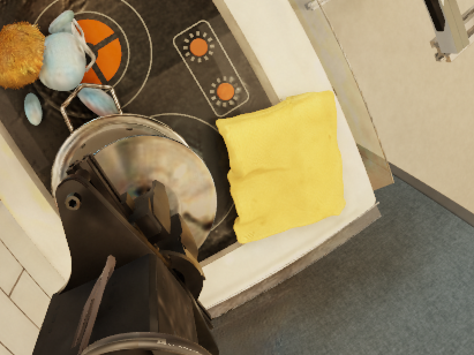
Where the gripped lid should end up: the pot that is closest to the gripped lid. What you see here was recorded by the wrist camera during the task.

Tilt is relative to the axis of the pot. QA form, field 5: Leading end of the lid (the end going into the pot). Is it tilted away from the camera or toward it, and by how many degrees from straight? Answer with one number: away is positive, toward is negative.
7°
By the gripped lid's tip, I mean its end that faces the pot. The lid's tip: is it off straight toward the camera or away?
Away, by 7°.
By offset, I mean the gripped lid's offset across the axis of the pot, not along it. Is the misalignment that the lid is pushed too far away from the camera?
No
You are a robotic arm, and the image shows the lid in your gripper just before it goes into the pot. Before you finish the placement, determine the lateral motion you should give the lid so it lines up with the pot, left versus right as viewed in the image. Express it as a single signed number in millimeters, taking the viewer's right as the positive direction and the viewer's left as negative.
-12 mm
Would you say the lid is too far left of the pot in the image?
No
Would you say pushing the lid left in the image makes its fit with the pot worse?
No
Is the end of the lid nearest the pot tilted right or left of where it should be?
left
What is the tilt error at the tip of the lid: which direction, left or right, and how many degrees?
Left, 10°
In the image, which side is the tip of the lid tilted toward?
Left
